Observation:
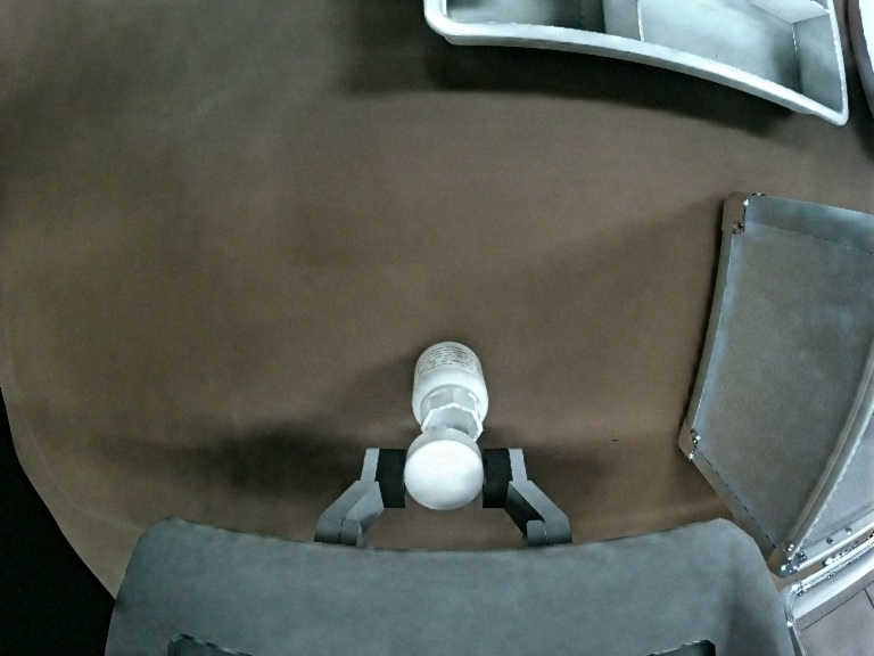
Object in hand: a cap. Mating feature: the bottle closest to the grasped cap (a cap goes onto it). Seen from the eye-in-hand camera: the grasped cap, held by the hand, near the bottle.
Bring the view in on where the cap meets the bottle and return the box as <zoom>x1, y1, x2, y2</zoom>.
<zoom>390, 370, 540, 520</zoom>
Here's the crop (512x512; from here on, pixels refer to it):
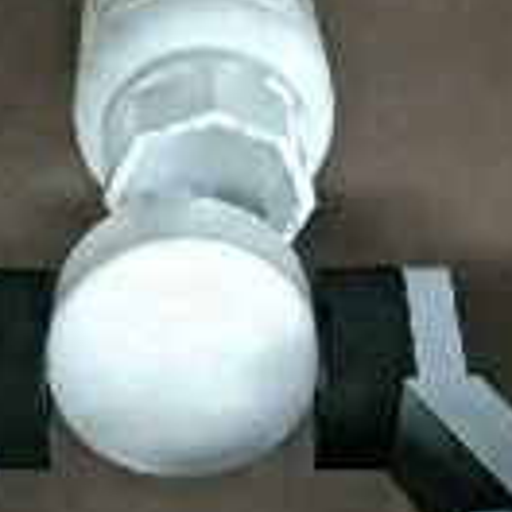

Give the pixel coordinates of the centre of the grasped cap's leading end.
[182, 311]

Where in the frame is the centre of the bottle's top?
[210, 201]

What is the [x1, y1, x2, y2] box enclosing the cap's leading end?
[56, 195, 309, 419]

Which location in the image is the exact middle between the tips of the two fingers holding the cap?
[184, 294]

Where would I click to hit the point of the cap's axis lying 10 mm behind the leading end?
[183, 350]

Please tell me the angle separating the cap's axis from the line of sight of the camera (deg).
26

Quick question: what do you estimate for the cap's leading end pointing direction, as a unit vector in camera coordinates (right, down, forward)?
[0.01, -0.11, 0.99]

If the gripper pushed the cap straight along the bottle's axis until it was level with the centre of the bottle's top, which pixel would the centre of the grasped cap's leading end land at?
[181, 280]

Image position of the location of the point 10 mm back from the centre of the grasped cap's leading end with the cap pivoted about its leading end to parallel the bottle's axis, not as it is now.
[184, 367]

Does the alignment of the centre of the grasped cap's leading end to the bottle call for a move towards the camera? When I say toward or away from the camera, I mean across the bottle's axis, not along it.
Yes

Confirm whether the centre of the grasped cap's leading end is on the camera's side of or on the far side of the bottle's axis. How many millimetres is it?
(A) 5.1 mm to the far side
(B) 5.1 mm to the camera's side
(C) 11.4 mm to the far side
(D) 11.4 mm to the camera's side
C

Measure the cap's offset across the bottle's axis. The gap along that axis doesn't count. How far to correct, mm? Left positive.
-3.7 mm

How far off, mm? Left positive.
3.7 mm

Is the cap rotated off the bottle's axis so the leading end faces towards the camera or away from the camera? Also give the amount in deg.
14° away
